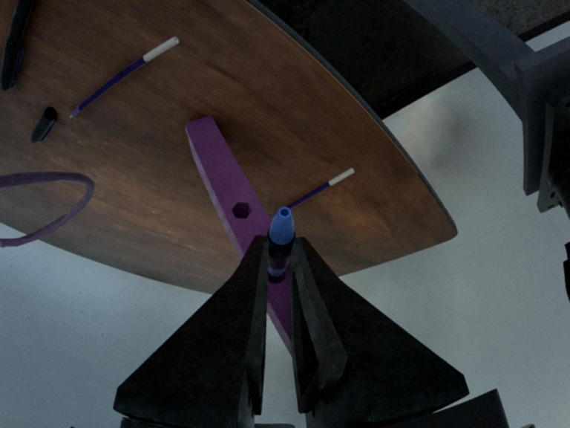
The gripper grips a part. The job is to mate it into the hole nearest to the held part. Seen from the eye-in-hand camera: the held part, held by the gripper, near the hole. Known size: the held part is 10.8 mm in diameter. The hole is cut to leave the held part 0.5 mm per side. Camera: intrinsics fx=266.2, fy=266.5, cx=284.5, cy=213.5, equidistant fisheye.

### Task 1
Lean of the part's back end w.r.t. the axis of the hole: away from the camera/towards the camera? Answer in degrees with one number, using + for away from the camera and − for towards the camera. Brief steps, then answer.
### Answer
If it were straight, the part would be seen about 19° from end-on
It's seen about 19° from end-on
Its back end leans 19 - 19 = 0°
Final answer: 0
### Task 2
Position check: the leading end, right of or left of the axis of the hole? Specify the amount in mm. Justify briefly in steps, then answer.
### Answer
Leading end at (276, 268), hole at (275, 272)
Gap along the axis ≈ 0.4 mm
Pushed straight in, it lands at (276, 268)
Its miss has a component of 0.5 px right
Scale that way ≈ 2.01 px/mm
Offset = 0.5 / 2.01 = 0.2 mm
Final answer: 0.2 mm right
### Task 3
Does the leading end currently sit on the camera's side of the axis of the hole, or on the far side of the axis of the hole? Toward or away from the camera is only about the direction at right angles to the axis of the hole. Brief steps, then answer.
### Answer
Leading end at (276, 268), hole at (275, 272)
Gap along the axis ≈ 0.4 mm
Pushed straight in, it lands at (276, 268)
Its miss has a component of 3.8 px away from the camera
Scale that way ≈ 1.89 px/mm
Offset = 3.8 / 1.89 = 2.0 mm
Final answer: far side
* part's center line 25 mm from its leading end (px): (279, 248)
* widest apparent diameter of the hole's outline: 24 px
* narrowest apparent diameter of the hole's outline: 22 px
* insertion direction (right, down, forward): [-0.07, 0.50, 0.86]
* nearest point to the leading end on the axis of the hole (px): (275, 271)
